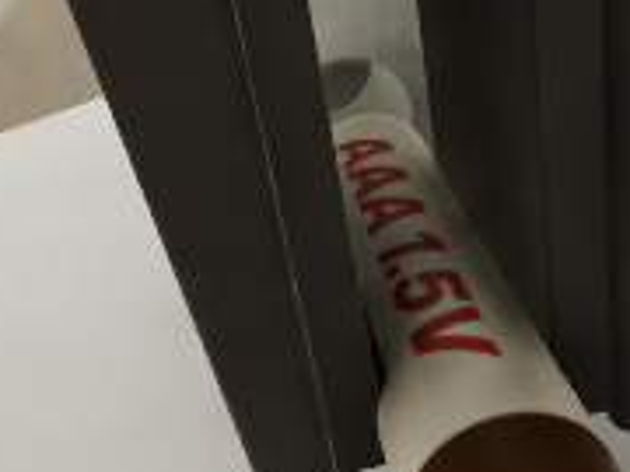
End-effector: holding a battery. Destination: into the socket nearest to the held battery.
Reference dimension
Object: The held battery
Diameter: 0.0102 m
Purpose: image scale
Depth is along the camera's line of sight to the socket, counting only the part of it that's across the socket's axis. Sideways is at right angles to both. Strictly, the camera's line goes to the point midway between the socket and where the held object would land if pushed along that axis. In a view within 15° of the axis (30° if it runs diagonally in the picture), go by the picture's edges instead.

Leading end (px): (367, 169)
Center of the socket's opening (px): (350, 118)
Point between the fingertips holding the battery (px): (418, 300)
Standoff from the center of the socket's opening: 7.8 mm
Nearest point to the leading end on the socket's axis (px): (367, 149)
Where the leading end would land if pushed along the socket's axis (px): (350, 136)
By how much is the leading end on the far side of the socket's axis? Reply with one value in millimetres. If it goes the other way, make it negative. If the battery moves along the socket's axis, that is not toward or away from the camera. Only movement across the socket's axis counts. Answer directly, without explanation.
1.5
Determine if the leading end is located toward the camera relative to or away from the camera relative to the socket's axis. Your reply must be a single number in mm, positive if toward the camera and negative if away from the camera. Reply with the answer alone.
-1.5
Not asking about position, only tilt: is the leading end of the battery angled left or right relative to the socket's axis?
Right
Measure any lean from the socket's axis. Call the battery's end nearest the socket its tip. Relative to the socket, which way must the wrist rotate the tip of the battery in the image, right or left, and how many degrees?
Left, 2.3 degrees
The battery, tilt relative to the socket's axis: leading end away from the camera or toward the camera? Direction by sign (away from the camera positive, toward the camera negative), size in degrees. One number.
-4.0
